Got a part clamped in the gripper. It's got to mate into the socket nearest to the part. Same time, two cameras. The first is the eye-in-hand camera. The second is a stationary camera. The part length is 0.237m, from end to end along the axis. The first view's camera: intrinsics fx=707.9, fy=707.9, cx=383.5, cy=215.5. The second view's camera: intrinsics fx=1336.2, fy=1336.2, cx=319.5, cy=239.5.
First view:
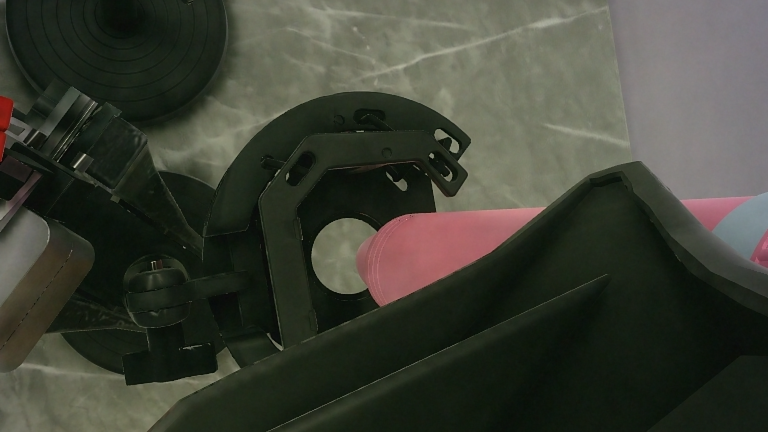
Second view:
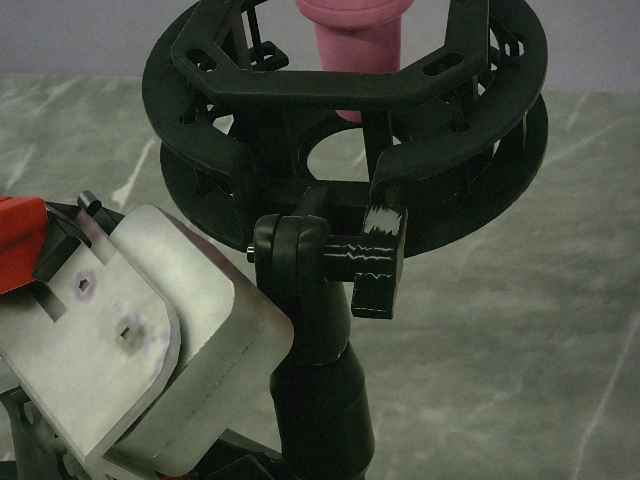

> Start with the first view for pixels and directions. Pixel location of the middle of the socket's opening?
[350, 256]

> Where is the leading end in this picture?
[376, 260]

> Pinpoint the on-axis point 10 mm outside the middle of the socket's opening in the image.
[358, 256]

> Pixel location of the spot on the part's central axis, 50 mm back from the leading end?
[432, 270]

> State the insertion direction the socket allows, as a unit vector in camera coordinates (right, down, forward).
[-0.31, 0.02, 0.95]

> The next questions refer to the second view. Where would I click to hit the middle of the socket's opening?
[353, 146]

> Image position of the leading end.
[364, 107]

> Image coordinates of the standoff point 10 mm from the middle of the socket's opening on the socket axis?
[350, 117]

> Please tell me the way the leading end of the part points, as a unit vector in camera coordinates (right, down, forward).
[0.08, 0.74, 0.66]

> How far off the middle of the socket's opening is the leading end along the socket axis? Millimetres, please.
9 mm

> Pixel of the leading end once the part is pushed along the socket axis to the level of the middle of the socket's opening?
[366, 131]

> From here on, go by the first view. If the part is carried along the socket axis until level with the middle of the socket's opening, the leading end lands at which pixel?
[369, 259]

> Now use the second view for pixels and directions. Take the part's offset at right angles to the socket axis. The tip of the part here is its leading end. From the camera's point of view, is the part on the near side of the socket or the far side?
The far side.

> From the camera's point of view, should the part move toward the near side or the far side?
Toward the near side.

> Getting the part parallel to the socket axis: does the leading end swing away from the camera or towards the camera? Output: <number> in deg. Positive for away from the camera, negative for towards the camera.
0.5

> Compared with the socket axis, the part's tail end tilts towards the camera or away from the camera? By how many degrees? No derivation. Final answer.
Away, 0.5°

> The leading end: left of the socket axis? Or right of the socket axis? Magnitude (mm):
Right, 4 mm

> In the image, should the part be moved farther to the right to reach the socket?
No
